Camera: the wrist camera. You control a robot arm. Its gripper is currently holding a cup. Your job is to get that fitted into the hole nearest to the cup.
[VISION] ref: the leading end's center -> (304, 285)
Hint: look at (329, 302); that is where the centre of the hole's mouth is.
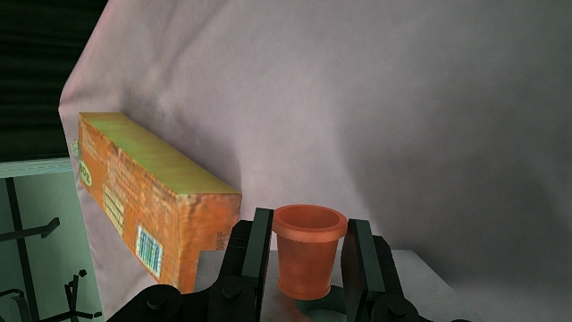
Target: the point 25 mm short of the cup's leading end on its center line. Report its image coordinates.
(308, 227)

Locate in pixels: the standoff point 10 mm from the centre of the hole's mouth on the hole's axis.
(332, 278)

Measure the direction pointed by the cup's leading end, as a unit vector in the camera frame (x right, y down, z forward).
[-0.05, 0.97, 0.22]

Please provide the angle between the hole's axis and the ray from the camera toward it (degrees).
59°

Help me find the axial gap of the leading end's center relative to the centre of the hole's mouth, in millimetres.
2 mm

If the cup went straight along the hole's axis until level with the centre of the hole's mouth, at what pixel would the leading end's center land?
(303, 290)

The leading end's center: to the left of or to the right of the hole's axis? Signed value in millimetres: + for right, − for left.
-11

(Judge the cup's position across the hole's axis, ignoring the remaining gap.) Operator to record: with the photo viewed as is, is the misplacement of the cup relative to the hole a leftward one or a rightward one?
Leftward

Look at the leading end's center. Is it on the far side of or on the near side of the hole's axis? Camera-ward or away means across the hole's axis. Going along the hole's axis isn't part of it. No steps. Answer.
Far side

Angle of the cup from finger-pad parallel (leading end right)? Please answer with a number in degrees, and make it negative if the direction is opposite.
4
